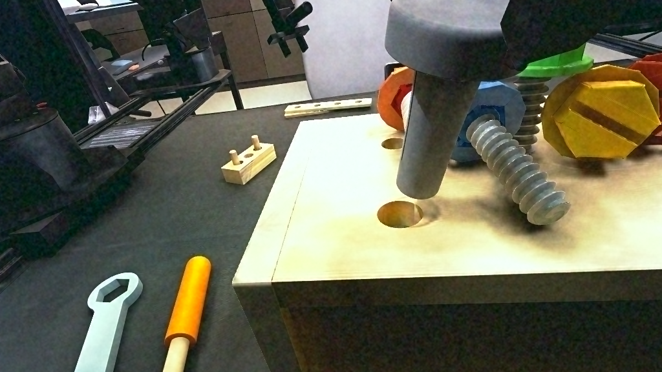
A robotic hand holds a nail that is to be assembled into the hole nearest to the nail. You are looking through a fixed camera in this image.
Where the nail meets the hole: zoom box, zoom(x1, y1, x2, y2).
zoom(310, 40, 550, 280)
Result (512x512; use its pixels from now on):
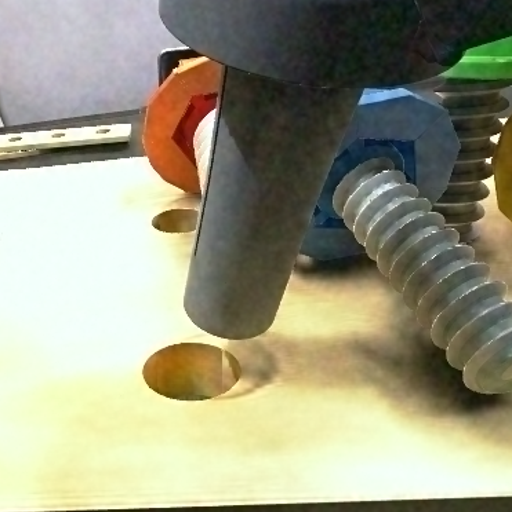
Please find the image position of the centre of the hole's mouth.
(190,369)
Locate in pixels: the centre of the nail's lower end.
(228,307)
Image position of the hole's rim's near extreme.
(190,401)
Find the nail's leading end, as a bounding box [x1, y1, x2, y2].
[182, 277, 274, 341]
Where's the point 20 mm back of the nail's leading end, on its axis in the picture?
(256,203)
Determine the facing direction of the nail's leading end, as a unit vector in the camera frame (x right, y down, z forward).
[-0.01, 0.71, 0.71]
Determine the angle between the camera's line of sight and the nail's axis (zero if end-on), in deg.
47
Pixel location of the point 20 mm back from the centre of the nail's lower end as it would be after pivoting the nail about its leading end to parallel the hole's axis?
(226,188)
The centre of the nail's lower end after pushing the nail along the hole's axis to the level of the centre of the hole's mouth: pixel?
(228,358)
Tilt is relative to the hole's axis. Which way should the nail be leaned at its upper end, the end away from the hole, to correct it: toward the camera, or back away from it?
Back away from it
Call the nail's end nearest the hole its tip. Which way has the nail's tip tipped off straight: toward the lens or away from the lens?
Away from the lens, by 11°.
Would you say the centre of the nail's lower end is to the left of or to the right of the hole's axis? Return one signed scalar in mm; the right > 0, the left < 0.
6.0
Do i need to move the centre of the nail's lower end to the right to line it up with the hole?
no
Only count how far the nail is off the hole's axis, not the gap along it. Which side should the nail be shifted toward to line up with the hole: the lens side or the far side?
the lens side
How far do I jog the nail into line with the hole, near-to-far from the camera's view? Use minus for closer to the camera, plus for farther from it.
-3.0 mm
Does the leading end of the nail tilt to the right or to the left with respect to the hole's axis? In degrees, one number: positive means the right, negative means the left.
-11
